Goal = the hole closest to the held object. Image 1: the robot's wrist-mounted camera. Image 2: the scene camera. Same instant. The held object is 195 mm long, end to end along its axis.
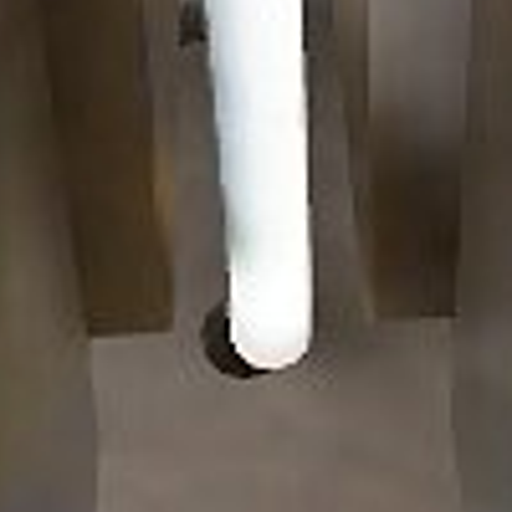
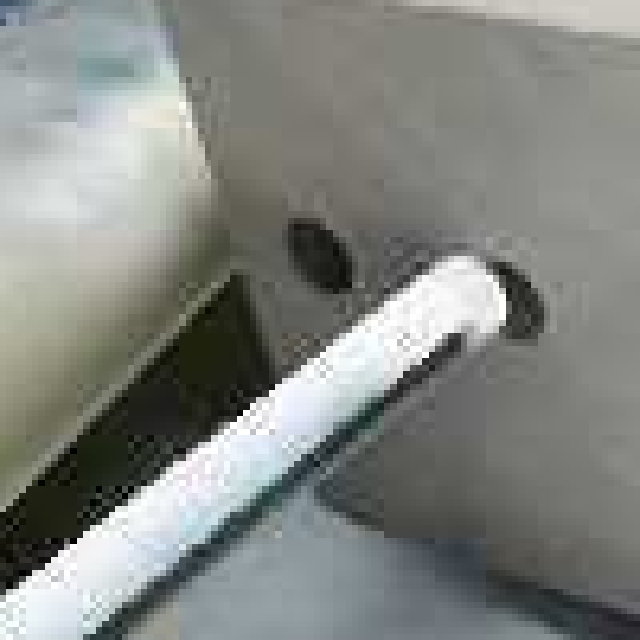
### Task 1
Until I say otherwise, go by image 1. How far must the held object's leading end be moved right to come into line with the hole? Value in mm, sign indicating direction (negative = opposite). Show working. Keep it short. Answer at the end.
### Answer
Leading end at x=271, y=334, hole at x=244, y=335
Gap along the axis ≈ 1.0 mm
Pushed straight in, it lands at x=271, y=339
Its miss has a component of 27.4 px right
Scale that way ≈ 10.02 px/mm
Offset = 27.4 / 10.02 = 2.7 mm
Answer: -2.7

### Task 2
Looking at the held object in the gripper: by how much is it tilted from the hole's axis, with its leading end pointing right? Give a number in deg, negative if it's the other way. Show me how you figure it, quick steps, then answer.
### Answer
Leading end at x=271, y=334
30 mm back along its center line: x=259, y=146
If it were straight, that would be at x=269, y=168
The difference has a component of 8.2 px left
At about 11.49 px/mm, that's 8.2 / 11.49 = 0.7 mm
Its tail end leans asin(0.7 / 30) = 1° that way, so its leading end points right
Answer: +1

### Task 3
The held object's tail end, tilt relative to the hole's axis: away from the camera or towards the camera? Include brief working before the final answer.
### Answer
If it were straight, the held object would be seen about 26° from end-on
It's seen about 31° from end-on
Its tail end leans 31 - 26 = 5° away from the camera, so its leading end points towards the camera
Answer: away

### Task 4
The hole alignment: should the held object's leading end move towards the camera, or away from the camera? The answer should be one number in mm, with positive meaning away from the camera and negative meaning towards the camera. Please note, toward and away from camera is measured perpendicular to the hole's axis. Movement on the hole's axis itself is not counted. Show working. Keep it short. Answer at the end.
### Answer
Image 1: leading end at x=271, y=334, hole at x=244, y=335
Image 2: leading end at x=477, y=290, hole at x=507, y=302
Let g be the gap along the axis, d the offset away from image 1's camera, and s the offset to the right in image 1
s ≈ 2.7 mm
In image 1 it looks -0.1 mm out along the axis: 0.44 g + 0.9 d - 0.02 s = -0.1
In image 2 it looks 1.6 mm out along the axis: 0.75 g + 0.52 d + 0.42 s = 1.6
Solving: g = 1.0 mm, d = -0.5 mm
Answer: +0.5
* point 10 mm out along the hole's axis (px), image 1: x=242, y=285
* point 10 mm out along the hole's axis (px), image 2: x=440, y=349
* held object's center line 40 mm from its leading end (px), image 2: x=166, y=541
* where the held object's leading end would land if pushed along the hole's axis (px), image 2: x=484, y=286
